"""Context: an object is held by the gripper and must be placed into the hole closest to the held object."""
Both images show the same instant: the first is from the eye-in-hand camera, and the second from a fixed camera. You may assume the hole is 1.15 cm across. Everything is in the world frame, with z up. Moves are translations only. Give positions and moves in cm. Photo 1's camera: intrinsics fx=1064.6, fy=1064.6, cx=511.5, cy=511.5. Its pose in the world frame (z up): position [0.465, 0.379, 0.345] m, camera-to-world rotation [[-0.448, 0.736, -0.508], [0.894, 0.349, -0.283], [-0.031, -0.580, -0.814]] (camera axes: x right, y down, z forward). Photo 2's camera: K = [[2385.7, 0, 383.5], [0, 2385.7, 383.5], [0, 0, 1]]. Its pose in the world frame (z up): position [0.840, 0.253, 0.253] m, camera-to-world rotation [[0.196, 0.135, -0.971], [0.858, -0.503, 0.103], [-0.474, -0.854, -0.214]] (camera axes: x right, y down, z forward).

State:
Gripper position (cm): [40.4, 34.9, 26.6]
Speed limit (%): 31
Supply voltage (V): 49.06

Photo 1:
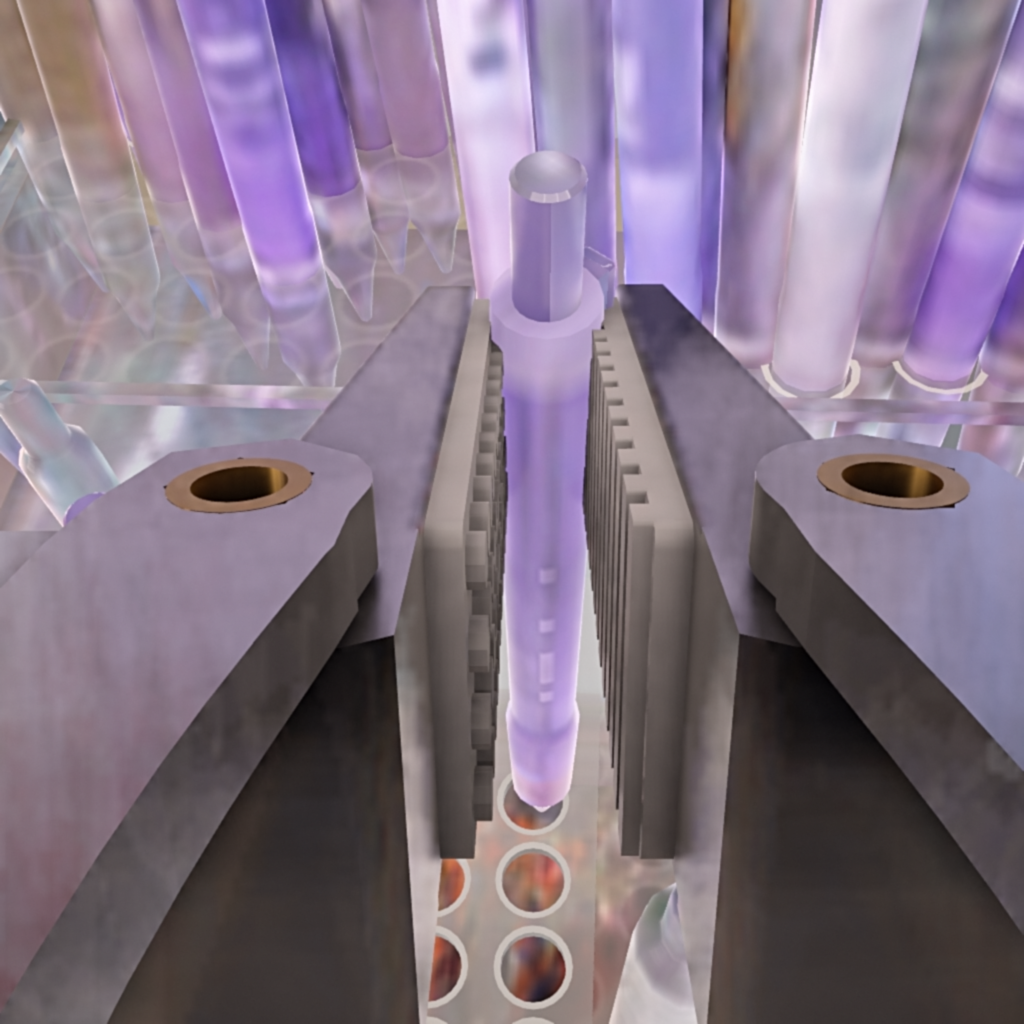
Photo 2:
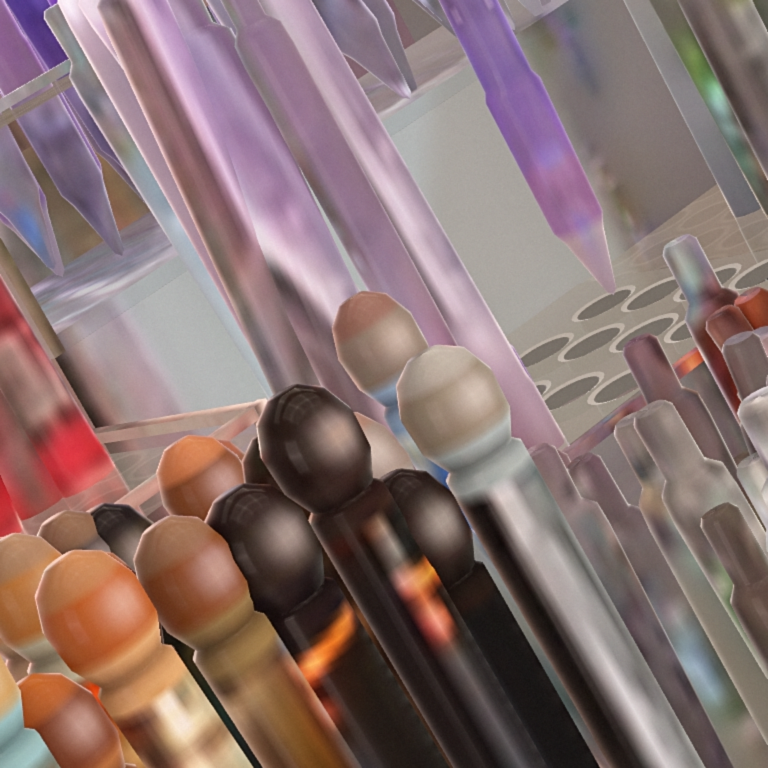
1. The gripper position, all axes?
[40.4, 34.9, 26.6]
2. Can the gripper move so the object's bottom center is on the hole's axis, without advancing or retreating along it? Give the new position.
[40.3, 34.7, 26.6]
